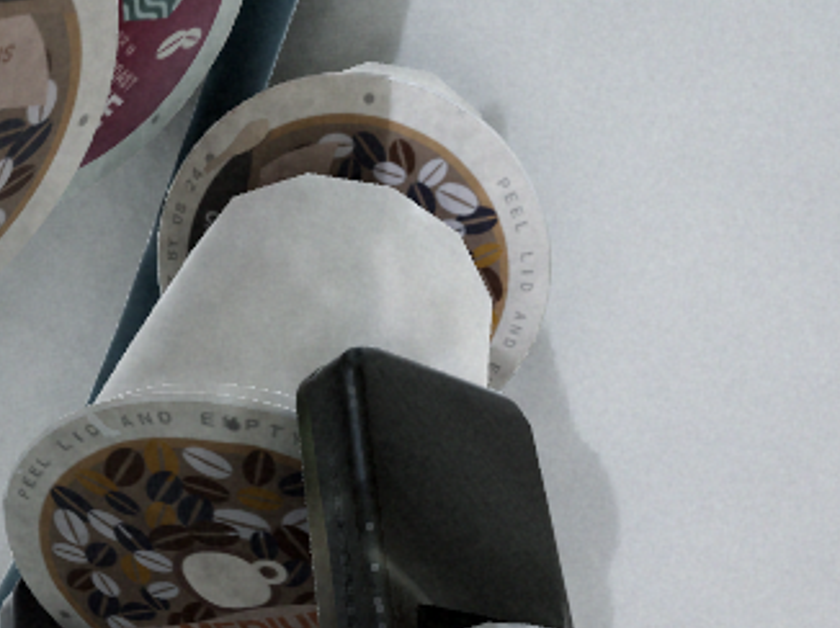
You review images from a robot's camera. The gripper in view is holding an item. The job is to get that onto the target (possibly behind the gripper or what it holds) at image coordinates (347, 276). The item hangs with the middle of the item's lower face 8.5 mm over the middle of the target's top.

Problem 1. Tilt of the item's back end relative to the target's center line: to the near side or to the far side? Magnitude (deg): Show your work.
Leading end at (338, 300)
30 mm back along its center line: (280, 477)
If it were straight, that would be at (303, 405)
The difference has a component of 83.0 px to the far side
At about 8.49 px/mm, that's 83.0 / 8.49 = 9.8 mm
Its back end leans asin(9.8 / 30) = 19° that way, so its leading end points to the near side
Final answer: far side, 19 deg
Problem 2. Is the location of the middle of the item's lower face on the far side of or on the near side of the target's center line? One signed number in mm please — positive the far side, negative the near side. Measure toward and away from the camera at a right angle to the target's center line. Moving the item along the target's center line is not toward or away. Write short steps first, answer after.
Leading end at (338, 300), target at (347, 276)
Gap along the axis ≈ 8.5 mm
Pushed straight on, it lands at (346, 276)
Its miss has a component of 0.4 px to the far side
Scale that way ≈ 7.41 px/mm
Offset = 0.4 / 7.41 = 0.1 mm
Final answer: 0.1
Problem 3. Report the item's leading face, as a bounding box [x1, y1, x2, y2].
[195, 172, 488, 409]
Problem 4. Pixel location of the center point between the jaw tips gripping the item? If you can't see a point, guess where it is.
(235, 486)
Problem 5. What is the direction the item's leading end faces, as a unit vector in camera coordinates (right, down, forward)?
[0.26, -0.70, 0.67]
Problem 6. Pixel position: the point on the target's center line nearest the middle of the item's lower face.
(339, 300)
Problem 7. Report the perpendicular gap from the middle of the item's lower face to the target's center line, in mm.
0.1 mm
